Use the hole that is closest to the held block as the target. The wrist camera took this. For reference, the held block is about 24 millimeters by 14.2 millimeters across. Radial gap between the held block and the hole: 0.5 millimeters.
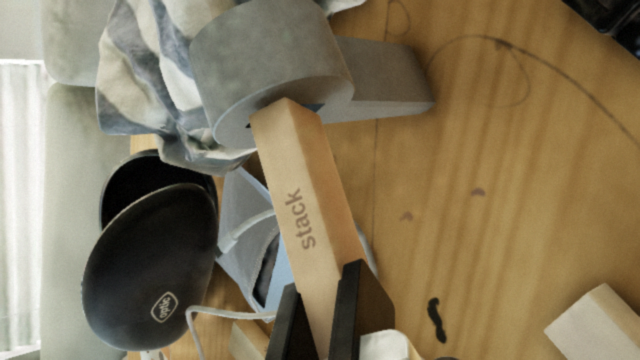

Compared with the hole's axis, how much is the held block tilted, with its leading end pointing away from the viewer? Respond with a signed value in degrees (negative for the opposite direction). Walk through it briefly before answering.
If it were straight, the held block would be seen about 68° from end-on
It's seen about 67° from end-on
Its tail end leans 68 - 67 = 1° toward the viewer, so its leading end points away from the viewer
Answer: 1
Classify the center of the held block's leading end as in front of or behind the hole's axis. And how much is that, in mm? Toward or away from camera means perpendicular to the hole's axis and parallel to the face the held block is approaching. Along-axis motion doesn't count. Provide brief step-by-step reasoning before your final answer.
Leading end at (285, 114), hole at (285, 115)
Gap along the axis ≈ 3.2 mm
Pushed straight in, it lands at (281, 106)
Its miss has a component of 10.0 px toward the viewer
Scale that way ≈ 1.16 px/mm
Offset = 10.0 / 1.16 = 8.6 mm
Answer: 8.6 mm in front
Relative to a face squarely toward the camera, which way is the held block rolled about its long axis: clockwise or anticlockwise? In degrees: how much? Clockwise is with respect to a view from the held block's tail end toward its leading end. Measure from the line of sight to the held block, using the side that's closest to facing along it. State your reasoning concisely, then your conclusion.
Across its leading end, its midline runs from (267, 123) to (303, 105)
Square to the camera, that would run from (263, 121) to (306, 108)
So it's rolled about 24° anticlockwise
Answer: 24 degrees anticlockwise
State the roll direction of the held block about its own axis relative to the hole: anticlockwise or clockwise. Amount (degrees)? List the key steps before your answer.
Across its leading end, its midline runs from (267, 123) to (303, 105)
Matched to the hole, that would run from (273, 125) to (296, 104)
So it's rolled about 27° clockwise
Answer: 27 degrees clockwise
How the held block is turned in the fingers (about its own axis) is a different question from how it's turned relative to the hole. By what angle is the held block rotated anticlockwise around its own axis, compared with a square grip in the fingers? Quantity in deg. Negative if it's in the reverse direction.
1
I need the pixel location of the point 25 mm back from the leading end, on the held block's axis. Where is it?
(306, 186)
